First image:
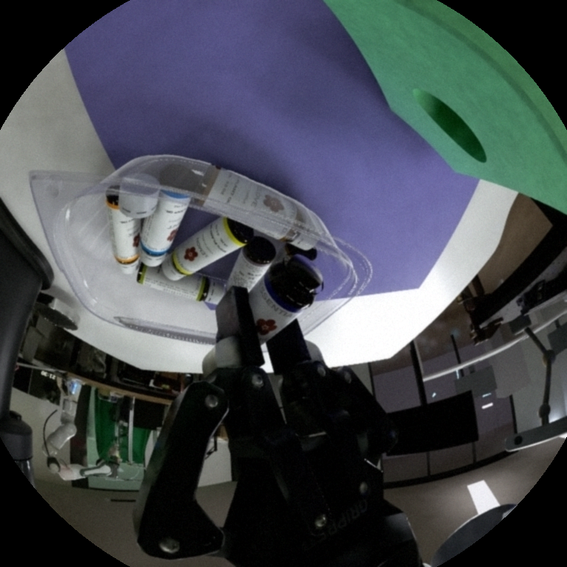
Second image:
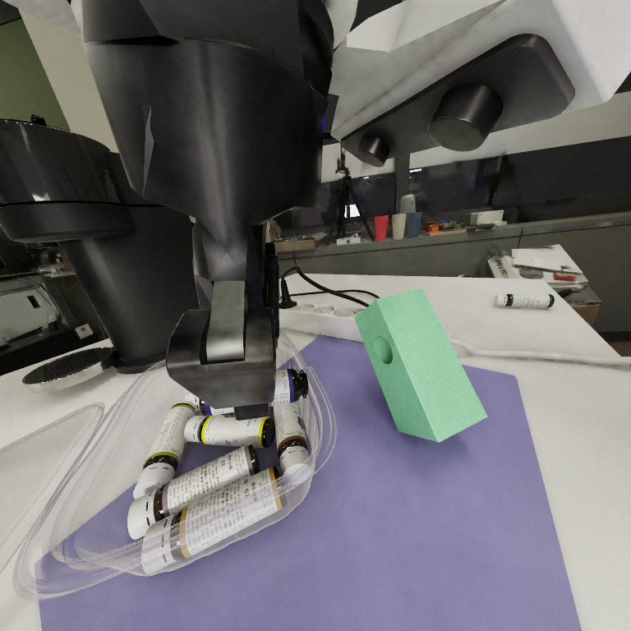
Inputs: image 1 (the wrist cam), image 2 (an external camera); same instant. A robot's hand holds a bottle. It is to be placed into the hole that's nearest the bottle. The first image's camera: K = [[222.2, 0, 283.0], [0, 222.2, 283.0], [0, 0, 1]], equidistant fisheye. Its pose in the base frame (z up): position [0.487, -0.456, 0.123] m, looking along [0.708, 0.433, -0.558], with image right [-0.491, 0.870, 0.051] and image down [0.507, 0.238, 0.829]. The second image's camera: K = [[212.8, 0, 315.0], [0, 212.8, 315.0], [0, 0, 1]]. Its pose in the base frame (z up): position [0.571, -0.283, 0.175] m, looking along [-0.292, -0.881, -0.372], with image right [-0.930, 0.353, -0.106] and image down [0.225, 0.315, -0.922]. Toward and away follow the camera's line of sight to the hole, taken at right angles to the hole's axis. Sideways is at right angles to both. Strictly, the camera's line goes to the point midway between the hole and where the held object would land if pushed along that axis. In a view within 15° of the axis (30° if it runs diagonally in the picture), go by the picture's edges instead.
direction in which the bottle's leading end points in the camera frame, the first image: [0.57, -0.59, -0.57]
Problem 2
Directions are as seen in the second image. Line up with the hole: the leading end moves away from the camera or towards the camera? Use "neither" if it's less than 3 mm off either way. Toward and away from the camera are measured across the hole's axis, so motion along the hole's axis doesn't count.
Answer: neither
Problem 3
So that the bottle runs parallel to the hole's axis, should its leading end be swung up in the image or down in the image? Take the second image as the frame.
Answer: up
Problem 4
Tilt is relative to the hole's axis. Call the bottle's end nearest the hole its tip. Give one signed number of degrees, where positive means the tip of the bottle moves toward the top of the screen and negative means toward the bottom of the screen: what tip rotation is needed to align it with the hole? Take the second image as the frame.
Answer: 10
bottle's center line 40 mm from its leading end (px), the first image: (257, 318)
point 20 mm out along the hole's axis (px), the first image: (402, 173)
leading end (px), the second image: (306, 383)
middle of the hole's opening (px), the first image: (450, 125)
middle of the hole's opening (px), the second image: (382, 349)
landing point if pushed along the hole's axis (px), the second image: (385, 356)
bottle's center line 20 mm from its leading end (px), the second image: (279, 386)
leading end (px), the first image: (307, 269)
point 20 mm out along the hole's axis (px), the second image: (362, 356)
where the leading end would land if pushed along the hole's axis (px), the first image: (448, 129)
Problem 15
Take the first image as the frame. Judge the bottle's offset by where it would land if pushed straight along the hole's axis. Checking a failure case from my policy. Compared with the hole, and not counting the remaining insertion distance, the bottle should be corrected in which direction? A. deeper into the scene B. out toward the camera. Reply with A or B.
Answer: B
